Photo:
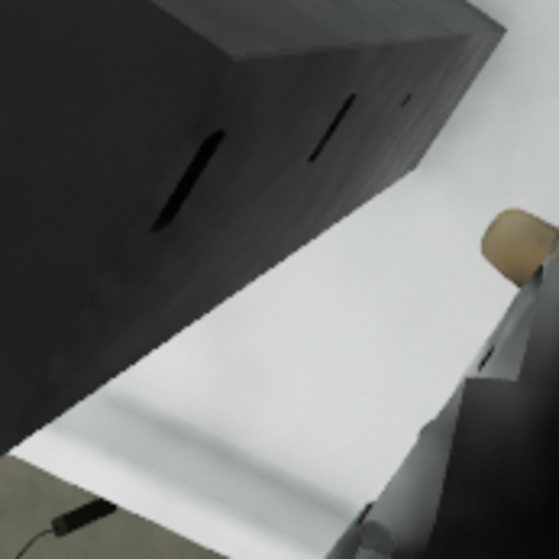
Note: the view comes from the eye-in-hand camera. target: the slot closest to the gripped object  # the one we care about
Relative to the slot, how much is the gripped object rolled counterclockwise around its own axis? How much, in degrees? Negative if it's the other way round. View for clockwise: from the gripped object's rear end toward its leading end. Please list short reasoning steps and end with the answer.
Across its leading end, its midline runs from x=473, y=247 to x=505, y=202
Matched to the slot, that would run from x=474, y=245 to x=505, y=202
So it's rolled about 16° clockwise
Final answer: -16
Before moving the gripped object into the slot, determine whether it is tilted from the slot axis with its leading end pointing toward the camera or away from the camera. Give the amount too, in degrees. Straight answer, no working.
1° toward
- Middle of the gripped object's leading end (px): x=489, y=224
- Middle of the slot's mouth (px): x=332, y=128
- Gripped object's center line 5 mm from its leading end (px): x=515, y=243
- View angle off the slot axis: 78°
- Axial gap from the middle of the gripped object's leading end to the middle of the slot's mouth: 28.5 mm
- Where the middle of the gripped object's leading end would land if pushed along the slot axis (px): x=336, y=118
